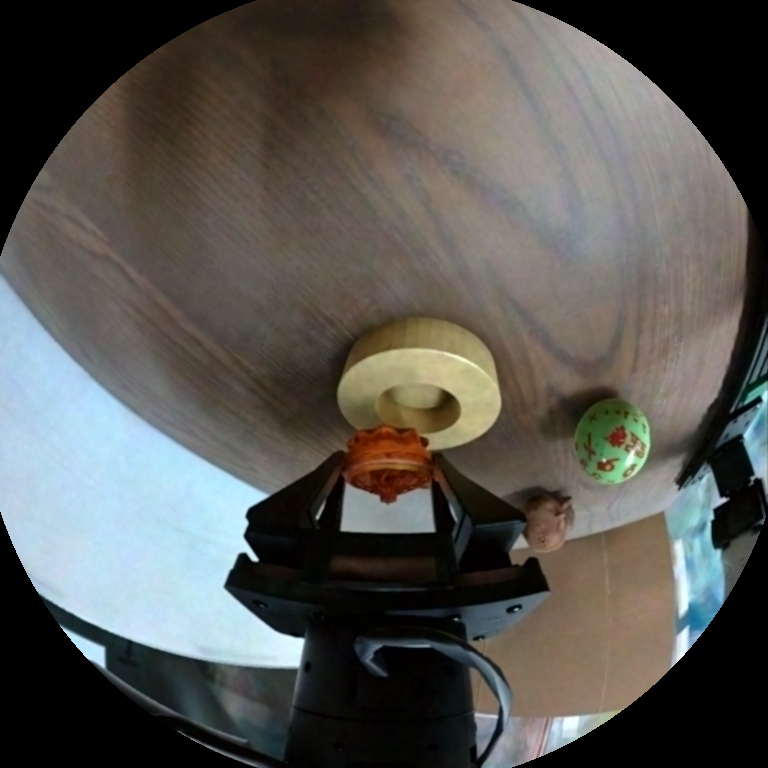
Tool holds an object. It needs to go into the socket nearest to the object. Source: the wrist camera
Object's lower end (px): (387, 444)
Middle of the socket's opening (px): (418, 411)
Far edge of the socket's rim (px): (414, 433)
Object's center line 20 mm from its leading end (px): (388, 475)
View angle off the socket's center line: 54 degrees
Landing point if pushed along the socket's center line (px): (392, 415)
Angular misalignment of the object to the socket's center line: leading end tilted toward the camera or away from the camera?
Toward
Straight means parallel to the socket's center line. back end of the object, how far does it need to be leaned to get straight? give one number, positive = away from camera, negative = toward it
-3°
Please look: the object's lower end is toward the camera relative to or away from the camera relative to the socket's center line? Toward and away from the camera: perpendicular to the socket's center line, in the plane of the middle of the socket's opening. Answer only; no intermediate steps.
Away
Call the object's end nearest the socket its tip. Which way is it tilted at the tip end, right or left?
left
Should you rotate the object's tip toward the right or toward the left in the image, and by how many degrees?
Toward the right, 8°
